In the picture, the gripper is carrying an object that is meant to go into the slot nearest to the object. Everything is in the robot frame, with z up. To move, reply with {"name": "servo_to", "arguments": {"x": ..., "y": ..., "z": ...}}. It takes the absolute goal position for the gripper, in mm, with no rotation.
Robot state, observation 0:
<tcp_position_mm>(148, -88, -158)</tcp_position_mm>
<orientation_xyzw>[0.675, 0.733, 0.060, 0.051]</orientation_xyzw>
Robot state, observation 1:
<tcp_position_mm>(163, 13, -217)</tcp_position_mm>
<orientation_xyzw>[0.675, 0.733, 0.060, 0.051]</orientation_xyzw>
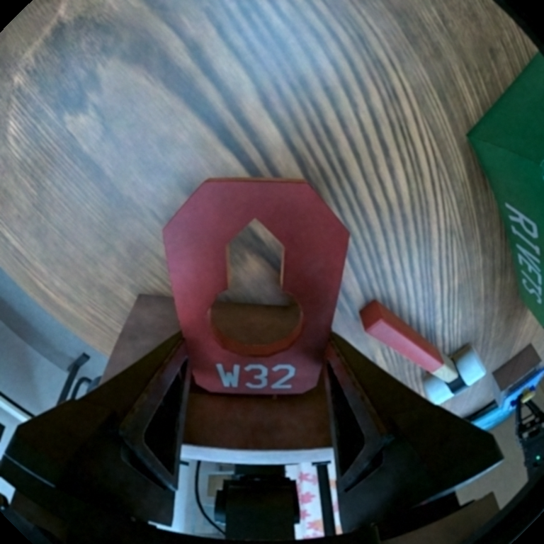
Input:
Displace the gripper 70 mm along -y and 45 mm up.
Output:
{"name": "servo_to", "arguments": {"x": 163, "y": -57, "z": -172}}
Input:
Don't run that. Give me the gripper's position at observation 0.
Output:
(148, -88, -158)
